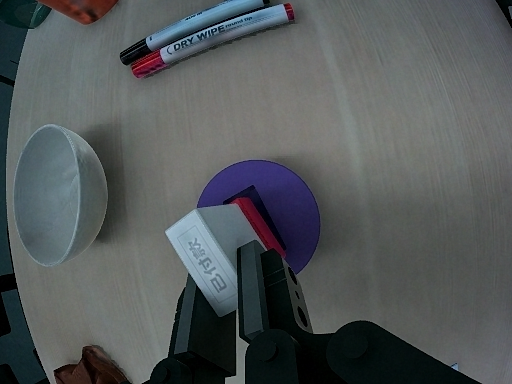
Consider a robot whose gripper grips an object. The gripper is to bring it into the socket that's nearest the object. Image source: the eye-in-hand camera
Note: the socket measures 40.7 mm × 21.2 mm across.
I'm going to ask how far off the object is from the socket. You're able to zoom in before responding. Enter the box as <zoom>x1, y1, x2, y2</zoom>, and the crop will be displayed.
<zoom>170, 120, 330, 280</zoom>
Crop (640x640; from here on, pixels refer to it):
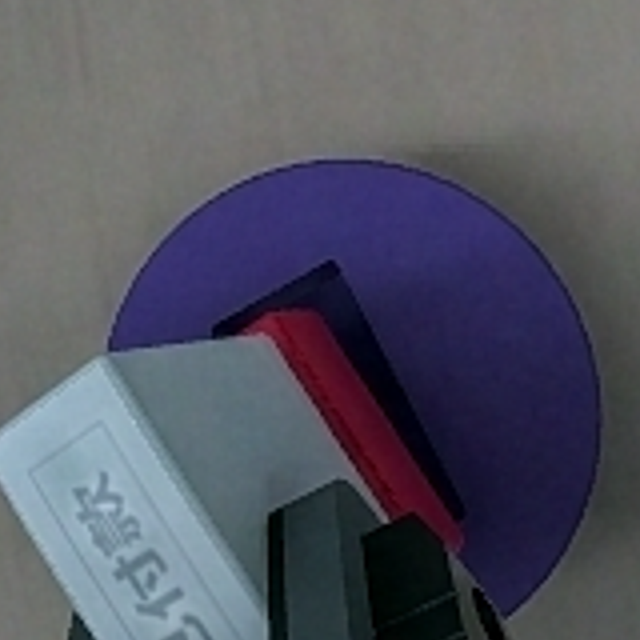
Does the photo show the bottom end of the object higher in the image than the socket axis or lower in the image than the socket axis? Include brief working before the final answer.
Leading end at (336, 458), socket at (335, 420)
Gap along the axis ≈ 3.2 mm
Pushed straight in, it lands at (341, 455)
Its miss has a component of 34.7 px toward the bottom of the picture
Scale that way ≈ 7.06 px/mm
Offset = 34.7 / 7.06 = 4.9 mm
Answer: lower
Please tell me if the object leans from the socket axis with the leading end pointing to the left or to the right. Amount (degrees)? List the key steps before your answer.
Leading end at (336, 458)
50 mm back along its center line: (214, 538)
If it were straight, that would be at (211, 522)
The difference has a component of 3.2 px to the right
At about 10.14 px/mm, that's 3.2 / 10.14 = 0.3 mm
Its rear end leans asin(0.3 / 50) = 0° that way
Answer: 0°
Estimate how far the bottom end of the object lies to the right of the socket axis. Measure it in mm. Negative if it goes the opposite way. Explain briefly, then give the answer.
Leading end at (336, 458), socket at (335, 420)
Gap along the axis ≈ 3.2 mm
Pushed straight in, it lands at (341, 455)
Its miss has a component of 5.9 px to the right
Scale that way ≈ 6.93 px/mm
Offset = 5.9 / 6.93 = 0.9 mm
Answer: 0.9
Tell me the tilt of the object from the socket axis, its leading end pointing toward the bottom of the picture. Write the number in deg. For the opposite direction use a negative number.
-2
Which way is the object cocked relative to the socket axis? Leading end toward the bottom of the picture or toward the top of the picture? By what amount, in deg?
up, 2°
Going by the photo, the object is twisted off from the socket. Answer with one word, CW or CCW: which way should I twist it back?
CW
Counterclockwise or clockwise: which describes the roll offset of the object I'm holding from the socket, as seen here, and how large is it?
Counterclockwise, 6°.
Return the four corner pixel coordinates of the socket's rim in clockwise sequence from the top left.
(208, 327), (334, 257), (469, 516), (337, 579)
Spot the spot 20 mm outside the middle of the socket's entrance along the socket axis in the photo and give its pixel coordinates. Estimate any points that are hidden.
(297, 434)
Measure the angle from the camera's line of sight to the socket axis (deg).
14°
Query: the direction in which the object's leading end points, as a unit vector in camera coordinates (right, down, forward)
[0.22, 0.00, 0.98]
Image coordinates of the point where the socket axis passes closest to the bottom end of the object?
(330, 422)
